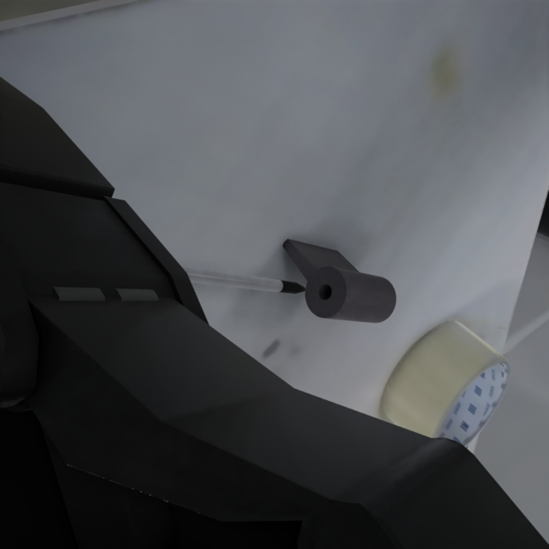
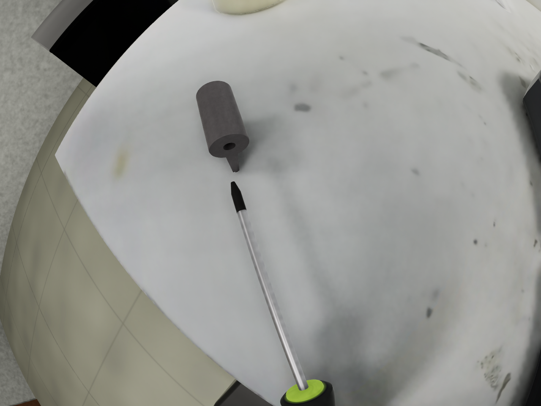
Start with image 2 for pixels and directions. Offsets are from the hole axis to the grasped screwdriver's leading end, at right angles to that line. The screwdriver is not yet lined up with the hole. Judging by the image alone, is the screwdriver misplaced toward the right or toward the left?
Toward the left
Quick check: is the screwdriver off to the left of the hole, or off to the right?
It's off to the left.
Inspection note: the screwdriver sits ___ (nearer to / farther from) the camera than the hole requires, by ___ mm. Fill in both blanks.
Nearer to, 5.0 mm
